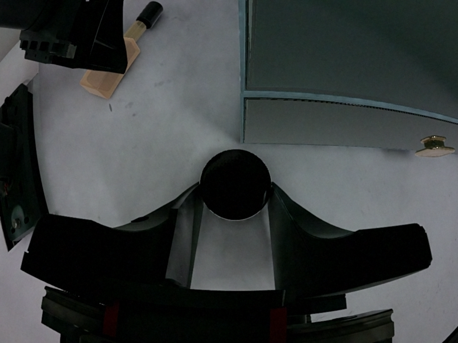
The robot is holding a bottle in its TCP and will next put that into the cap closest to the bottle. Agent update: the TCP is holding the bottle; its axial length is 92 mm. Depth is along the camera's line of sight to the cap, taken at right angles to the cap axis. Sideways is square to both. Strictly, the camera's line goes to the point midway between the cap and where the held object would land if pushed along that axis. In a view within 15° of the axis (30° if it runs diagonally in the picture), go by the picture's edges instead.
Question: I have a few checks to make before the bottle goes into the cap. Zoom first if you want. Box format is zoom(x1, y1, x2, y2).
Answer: zoom(100, 0, 200, 100)
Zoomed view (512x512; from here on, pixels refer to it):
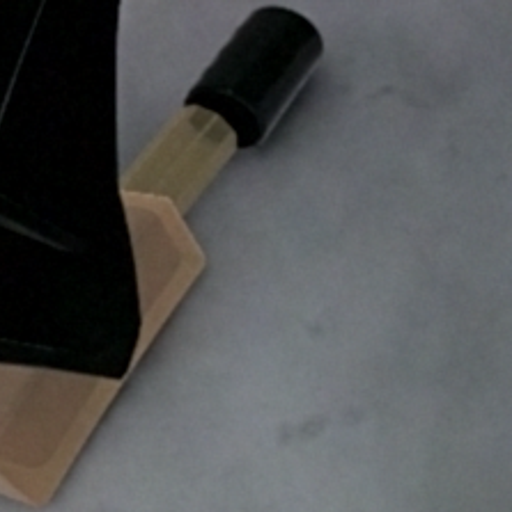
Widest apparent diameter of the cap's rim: 77 px
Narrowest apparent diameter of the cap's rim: 46 px
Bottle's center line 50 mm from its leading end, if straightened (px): (96, 302)
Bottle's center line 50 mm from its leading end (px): (74, 298)
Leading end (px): (207, 129)
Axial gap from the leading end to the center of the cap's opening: 3.7 mm
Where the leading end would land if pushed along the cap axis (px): (215, 118)
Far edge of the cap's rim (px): (209, 138)
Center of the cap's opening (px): (223, 119)
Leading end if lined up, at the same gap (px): (215, 130)
